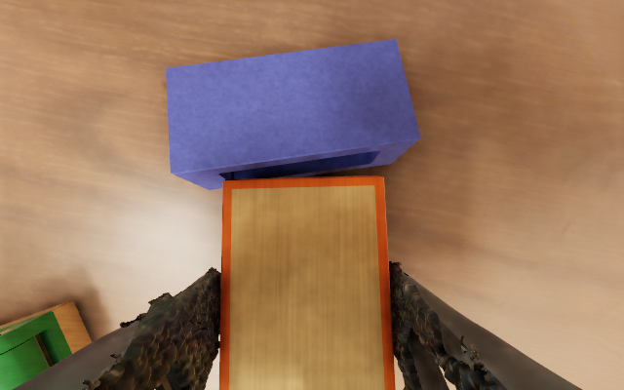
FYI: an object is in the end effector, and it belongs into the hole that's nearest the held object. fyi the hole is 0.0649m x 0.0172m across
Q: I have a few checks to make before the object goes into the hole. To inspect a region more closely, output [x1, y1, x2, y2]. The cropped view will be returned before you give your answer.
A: [150, 50, 490, 390]
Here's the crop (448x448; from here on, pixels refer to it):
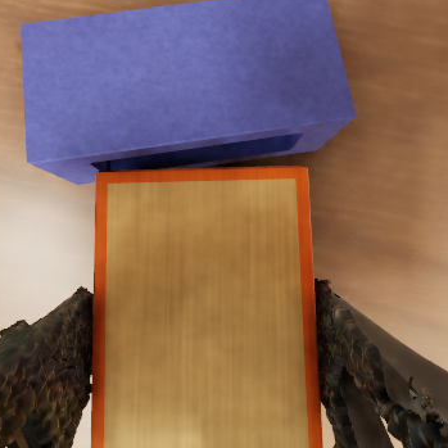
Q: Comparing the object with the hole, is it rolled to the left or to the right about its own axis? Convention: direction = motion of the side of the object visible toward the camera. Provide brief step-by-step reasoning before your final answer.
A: Across its leading end, its midline runs from [104, 174] to [301, 169]
Matched to the hole, that would run from [103, 173] to [300, 170]
So it's rolled about 2° to the left
Answer: Left
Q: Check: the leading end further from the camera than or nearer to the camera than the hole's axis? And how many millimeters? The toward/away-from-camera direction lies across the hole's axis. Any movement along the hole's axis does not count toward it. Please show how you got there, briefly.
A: Leading end at [202, 171], hole at [199, 156]
Gap along the axis ≈ 5.4 mm
Pushed straight in, it lands at [199, 155]
Its miss has a component of 0.0 px nearer to the camera
Scale that way ≈ 0.9 px/mm
Offset = 0.0 / 0.9 = 0.0 mm
Answer: 0.0 mm
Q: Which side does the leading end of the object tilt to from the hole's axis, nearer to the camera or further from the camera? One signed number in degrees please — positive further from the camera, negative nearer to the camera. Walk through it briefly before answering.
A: If it were straight, the object would be seen about 76° from end-on
It's seen about 80° from end-on
Its tail end leans 80 - 76 = 4° further from the camera, so its leading end points nearer to the camera
Answer: -4
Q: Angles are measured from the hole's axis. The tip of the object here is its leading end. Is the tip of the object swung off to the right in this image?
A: Yes.
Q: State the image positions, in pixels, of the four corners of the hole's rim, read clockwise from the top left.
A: [88, 163], [305, 132], [290, 150], [108, 176]
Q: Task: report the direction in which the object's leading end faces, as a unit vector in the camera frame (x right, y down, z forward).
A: [-0.02, -0.99, 0.10]
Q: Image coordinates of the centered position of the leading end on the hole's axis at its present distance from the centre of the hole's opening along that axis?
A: [201, 172]
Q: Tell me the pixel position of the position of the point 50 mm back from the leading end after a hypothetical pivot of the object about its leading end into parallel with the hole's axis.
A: [226, 336]
